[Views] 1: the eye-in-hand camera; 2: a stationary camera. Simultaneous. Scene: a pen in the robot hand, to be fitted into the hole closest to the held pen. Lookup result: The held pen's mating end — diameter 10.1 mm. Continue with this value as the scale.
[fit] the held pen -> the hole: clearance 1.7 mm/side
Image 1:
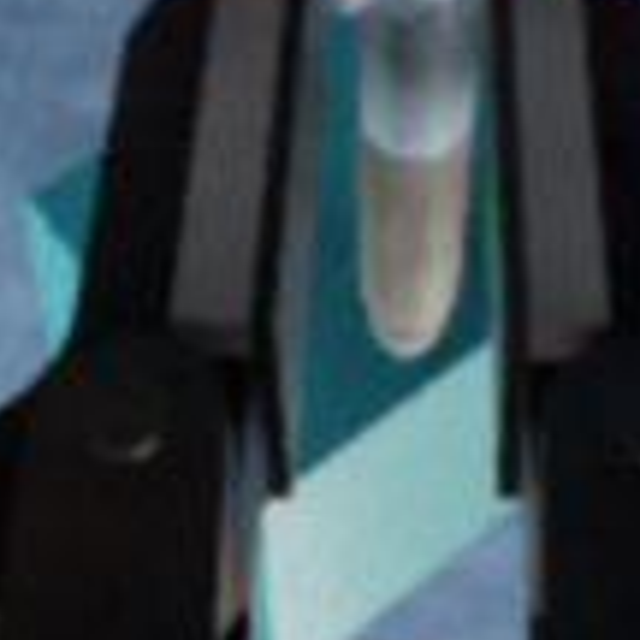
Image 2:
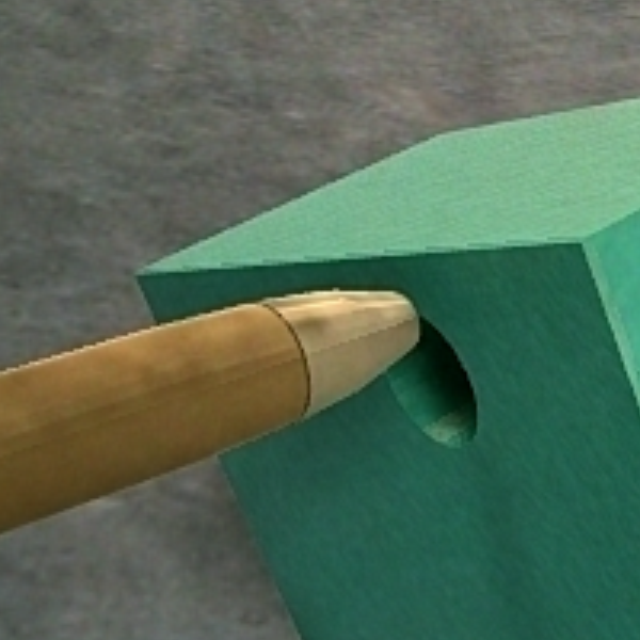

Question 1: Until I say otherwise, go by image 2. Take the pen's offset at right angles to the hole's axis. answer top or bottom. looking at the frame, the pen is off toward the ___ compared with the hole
top
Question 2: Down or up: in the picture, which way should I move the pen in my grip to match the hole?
down
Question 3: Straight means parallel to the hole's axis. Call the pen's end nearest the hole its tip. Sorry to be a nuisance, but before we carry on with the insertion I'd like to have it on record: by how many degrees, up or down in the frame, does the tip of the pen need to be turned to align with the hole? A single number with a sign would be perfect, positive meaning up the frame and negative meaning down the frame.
+7°
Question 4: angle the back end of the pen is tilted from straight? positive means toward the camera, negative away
+9°
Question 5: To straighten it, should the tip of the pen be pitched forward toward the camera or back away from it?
The tip should be pitched forward toward the camera.
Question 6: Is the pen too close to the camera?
Yes.
